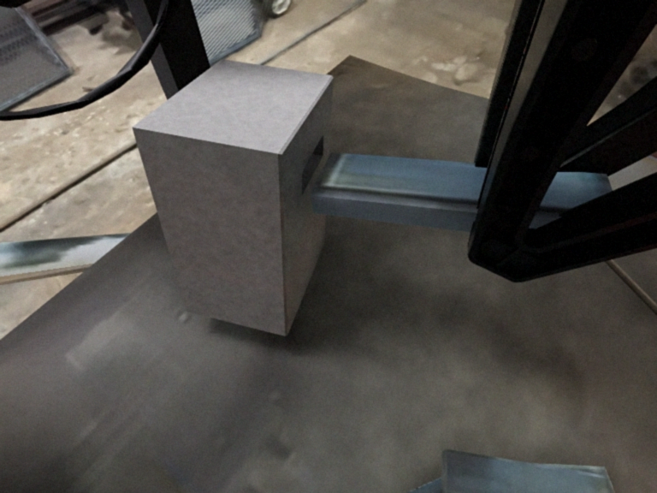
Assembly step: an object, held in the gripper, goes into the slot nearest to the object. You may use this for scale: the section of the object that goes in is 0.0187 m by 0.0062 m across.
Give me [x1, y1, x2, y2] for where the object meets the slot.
[220, 0, 620, 400]
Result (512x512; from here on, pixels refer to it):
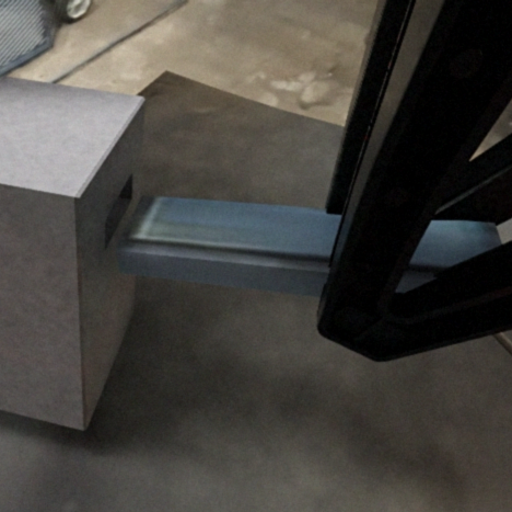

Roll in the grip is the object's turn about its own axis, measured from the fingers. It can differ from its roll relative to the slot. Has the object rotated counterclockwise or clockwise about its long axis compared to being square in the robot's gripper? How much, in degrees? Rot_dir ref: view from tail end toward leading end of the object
2 deg clockwise

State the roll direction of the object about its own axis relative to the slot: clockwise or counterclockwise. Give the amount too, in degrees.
2 deg counterclockwise

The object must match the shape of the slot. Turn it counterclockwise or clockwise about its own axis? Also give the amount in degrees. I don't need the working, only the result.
2 deg clockwise

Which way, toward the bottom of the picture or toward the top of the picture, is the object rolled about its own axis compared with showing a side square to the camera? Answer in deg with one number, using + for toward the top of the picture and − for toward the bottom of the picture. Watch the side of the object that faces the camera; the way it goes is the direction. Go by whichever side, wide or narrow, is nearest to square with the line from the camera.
-35

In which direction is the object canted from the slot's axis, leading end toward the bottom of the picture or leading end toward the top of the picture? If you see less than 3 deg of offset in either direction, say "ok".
Down

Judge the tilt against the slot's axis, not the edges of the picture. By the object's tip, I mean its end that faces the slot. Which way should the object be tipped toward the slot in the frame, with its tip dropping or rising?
rising

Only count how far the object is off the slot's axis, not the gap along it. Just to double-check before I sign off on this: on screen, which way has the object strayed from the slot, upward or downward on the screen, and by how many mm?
Downward, 3.8 mm

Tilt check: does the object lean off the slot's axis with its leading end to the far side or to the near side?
Far side

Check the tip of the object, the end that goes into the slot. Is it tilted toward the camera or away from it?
Away from it

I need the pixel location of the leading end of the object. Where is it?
(131, 231)

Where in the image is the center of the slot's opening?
(119, 208)

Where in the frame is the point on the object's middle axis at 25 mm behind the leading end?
(262, 243)

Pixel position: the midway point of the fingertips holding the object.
(358, 290)

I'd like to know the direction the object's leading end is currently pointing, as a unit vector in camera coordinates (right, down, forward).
[-0.96, -0.13, 0.26]

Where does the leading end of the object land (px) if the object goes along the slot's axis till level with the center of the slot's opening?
(113, 227)

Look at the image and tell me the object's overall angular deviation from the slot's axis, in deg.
8

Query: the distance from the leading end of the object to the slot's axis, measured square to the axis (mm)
4.8
